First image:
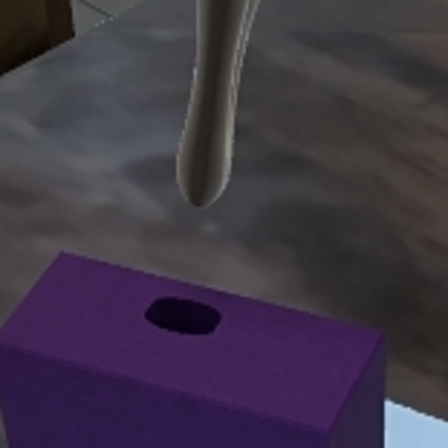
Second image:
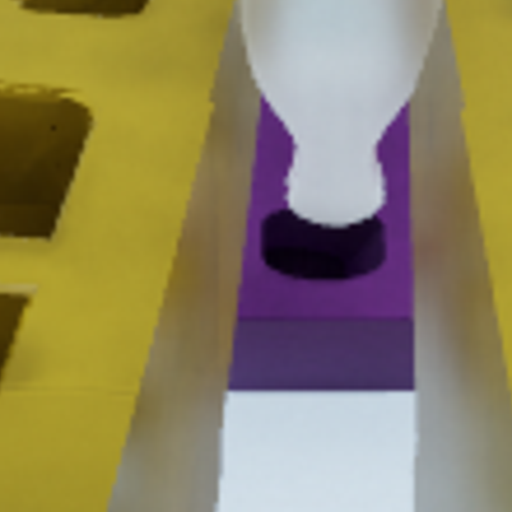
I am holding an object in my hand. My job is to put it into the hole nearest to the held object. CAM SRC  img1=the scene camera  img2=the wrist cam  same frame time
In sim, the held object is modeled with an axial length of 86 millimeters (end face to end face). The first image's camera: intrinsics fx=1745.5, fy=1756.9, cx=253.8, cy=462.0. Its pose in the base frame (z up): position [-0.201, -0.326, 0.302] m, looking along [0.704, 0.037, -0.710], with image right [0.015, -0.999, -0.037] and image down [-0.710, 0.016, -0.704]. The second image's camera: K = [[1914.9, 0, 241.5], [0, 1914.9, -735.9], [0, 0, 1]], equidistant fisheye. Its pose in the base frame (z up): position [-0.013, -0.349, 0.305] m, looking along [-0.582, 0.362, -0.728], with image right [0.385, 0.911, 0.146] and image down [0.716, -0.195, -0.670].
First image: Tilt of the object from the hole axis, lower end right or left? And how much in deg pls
left, 10°

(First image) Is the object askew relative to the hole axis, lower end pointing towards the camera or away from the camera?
away

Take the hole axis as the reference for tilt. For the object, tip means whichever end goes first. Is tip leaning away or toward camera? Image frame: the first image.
away
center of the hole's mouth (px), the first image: (183, 316)
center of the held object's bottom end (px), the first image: (198, 200)
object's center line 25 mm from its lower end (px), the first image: (225, 21)
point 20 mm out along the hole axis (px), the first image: (171, 184)
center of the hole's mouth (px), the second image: (323, 242)
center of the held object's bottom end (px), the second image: (335, 209)
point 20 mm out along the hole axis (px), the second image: (378, 175)
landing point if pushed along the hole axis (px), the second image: (292, 263)
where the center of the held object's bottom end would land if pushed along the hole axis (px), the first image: (206, 312)
